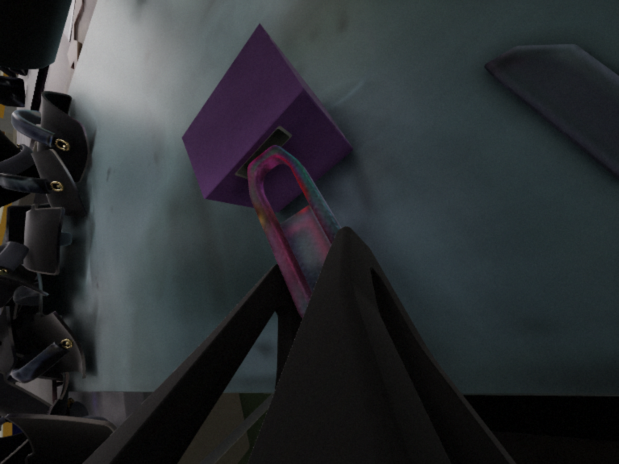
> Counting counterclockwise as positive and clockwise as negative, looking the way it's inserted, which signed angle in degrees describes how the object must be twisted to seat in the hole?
11°
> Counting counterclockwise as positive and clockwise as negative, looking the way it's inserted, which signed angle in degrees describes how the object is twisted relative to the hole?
-11°
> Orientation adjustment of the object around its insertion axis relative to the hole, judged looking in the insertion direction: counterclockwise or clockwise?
counterclockwise
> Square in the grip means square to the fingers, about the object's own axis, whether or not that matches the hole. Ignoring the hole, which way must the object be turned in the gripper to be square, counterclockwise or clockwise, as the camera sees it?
It must be turned counterclockwise in the gripper.
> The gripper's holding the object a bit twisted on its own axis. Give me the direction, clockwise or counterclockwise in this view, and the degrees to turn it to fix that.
Counterclockwise, 14°
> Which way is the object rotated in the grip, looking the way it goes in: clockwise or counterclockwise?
clockwise
